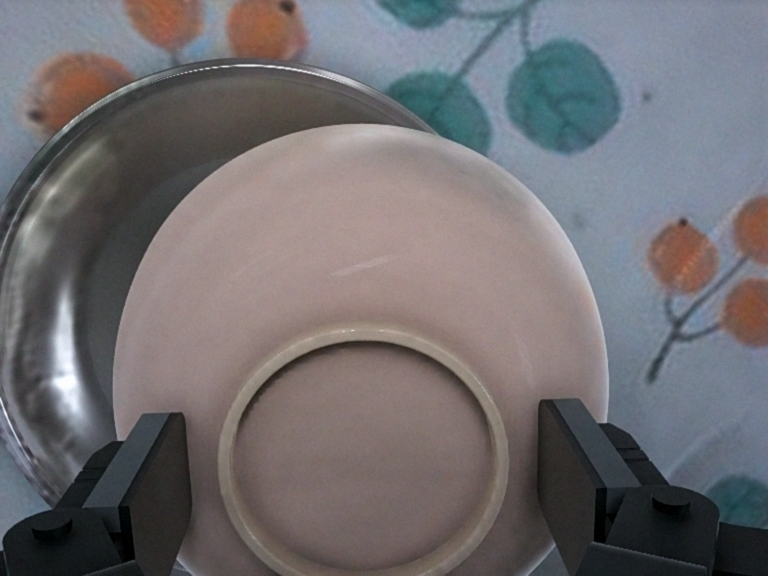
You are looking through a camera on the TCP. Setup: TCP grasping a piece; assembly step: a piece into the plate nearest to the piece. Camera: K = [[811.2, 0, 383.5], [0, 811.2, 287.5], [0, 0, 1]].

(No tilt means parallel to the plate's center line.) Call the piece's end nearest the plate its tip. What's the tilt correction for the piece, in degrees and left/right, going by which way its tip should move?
3° left
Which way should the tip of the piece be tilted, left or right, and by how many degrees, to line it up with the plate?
Left, 3 degrees
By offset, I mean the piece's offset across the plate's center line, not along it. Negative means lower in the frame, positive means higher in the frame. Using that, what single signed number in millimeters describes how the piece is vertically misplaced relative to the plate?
-5.5 mm
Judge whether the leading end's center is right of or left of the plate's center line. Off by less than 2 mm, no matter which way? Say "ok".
right
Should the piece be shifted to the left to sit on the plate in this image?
Yes
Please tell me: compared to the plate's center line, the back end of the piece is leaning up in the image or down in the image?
down
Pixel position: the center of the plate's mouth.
(255, 336)
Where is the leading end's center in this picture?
(362, 365)
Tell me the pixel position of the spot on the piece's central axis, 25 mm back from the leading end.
(363, 401)
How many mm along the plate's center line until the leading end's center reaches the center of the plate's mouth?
Can't tell exactly when looking along the axis: about 3 to 26 mm. A look from the side would settle it.
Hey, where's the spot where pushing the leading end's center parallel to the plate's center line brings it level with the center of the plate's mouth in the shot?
(359, 354)
